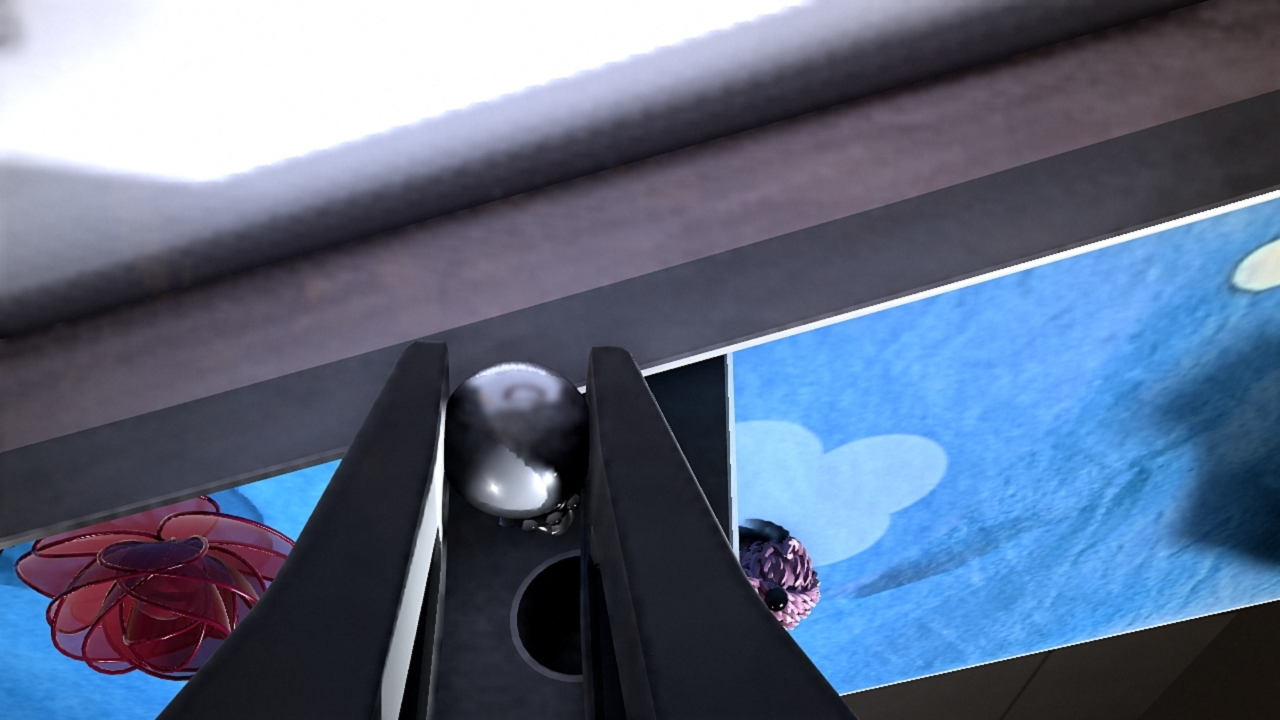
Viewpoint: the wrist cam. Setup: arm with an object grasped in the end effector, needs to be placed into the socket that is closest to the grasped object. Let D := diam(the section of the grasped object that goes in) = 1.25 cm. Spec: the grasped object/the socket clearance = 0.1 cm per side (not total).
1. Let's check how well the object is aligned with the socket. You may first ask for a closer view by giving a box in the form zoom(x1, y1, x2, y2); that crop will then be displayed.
zoom(310, 270, 760, 720)
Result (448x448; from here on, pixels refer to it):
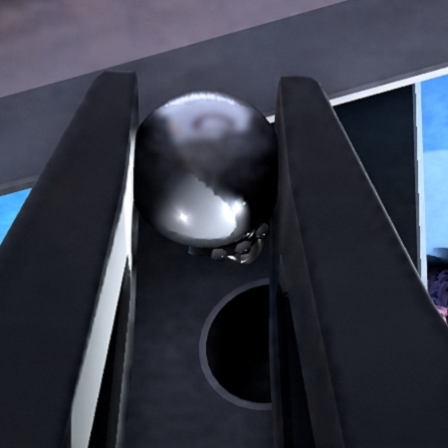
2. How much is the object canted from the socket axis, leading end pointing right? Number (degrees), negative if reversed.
1
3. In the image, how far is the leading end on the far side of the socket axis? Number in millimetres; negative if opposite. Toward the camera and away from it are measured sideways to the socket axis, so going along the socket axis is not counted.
-2.7
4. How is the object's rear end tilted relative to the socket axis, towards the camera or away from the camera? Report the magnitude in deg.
Away, 1°
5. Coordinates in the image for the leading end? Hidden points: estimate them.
[243, 261]
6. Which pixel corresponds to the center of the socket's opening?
[269, 341]
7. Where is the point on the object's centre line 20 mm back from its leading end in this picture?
[195, 142]
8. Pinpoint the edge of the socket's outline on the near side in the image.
[289, 398]
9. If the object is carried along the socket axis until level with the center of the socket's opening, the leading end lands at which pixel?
[278, 362]
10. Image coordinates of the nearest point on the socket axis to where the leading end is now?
[233, 239]
